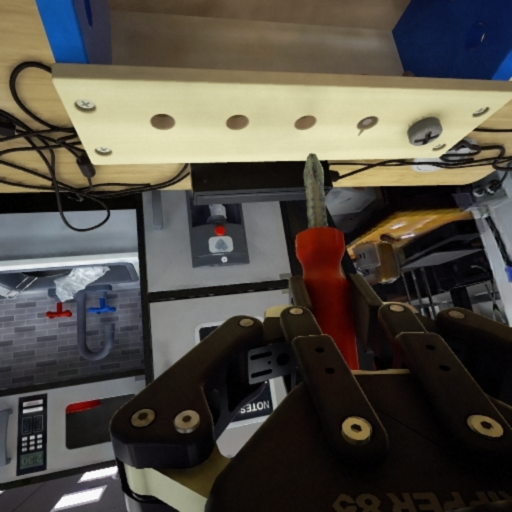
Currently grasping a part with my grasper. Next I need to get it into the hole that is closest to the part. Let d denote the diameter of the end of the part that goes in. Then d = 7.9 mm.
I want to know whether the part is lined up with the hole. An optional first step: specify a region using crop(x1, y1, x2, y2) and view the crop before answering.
crop(220, 90, 350, 220)
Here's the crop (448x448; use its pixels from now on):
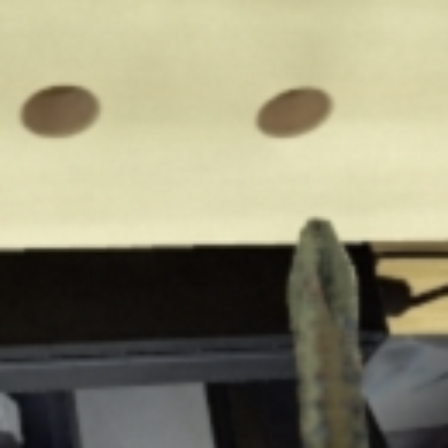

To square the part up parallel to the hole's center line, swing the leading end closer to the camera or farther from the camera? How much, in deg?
8° closer

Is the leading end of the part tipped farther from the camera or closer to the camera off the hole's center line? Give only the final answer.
Farther

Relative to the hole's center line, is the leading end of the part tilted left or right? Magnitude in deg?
5° right

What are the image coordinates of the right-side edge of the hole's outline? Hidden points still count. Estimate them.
(330, 103)

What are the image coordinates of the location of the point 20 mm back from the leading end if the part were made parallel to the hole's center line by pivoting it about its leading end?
(338, 331)

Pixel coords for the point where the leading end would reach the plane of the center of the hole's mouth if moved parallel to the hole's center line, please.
(295, 126)

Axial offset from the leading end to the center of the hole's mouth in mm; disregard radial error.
19.1 mm

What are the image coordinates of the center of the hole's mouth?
(294, 114)

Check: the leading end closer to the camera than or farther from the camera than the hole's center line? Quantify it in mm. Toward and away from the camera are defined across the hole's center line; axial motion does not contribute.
3.7 mm farther

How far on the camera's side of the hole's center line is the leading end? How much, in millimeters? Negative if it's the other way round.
-3.7

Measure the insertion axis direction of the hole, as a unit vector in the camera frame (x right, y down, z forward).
[-0.14, -0.95, 0.26]

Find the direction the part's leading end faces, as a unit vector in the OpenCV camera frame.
[-0.01, -0.93, 0.37]

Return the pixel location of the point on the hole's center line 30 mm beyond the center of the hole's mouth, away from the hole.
(327, 271)

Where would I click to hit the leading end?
(316, 224)

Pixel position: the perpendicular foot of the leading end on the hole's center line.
(315, 213)
